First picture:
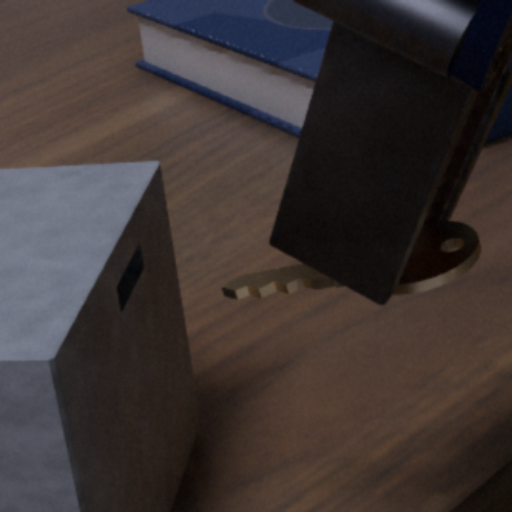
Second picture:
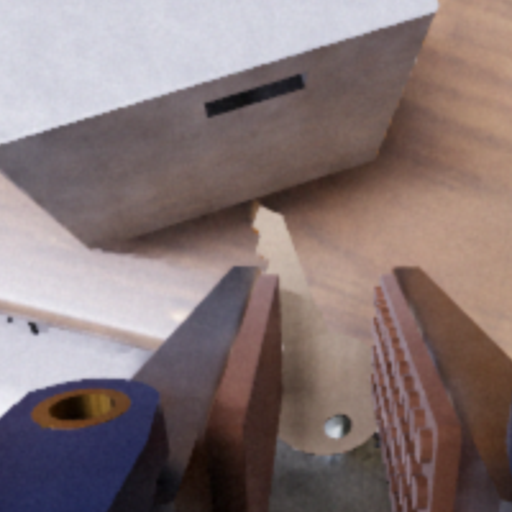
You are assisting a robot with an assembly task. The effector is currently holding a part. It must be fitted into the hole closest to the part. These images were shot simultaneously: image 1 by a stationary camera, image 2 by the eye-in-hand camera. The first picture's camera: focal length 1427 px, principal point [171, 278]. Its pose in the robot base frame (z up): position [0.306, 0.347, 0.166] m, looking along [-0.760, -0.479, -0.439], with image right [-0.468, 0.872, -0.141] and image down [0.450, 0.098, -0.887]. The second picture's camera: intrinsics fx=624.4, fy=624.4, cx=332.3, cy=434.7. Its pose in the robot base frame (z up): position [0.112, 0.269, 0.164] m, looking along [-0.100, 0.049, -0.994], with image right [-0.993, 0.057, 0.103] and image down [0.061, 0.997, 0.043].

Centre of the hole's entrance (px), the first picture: [130, 276]
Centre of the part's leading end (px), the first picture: [222, 290]
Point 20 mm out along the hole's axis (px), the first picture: [237, 273]
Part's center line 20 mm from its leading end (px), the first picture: [331, 271]
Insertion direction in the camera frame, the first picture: [-0.97, 0.03, 0.25]
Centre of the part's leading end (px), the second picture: [261, 207]
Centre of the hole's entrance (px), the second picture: [256, 95]
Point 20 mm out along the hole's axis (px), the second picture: [294, 207]
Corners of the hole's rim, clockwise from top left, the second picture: [204, 103], [306, 71], [305, 88], [207, 118]
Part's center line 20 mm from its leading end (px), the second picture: [297, 312]
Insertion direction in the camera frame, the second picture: [-0.33, -0.94, -0.07]
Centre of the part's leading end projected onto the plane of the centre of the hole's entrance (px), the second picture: [226, 106]
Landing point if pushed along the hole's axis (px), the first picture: [124, 293]
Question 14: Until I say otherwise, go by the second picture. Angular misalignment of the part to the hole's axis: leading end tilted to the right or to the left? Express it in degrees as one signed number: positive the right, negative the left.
0
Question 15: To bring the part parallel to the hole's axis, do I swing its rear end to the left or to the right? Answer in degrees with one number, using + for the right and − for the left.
0
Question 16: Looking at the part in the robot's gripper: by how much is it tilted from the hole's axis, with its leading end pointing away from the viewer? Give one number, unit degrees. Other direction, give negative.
10
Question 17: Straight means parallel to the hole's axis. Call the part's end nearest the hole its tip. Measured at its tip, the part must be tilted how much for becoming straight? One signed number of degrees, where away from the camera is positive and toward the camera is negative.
-10°
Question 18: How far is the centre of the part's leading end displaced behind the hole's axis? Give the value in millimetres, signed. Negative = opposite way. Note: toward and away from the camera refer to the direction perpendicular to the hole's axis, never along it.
-0.1
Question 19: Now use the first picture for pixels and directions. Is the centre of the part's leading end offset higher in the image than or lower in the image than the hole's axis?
Lower
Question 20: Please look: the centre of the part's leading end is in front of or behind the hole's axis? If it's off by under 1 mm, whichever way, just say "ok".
In front
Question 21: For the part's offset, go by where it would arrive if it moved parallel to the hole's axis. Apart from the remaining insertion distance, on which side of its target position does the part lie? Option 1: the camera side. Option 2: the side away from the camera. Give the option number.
1
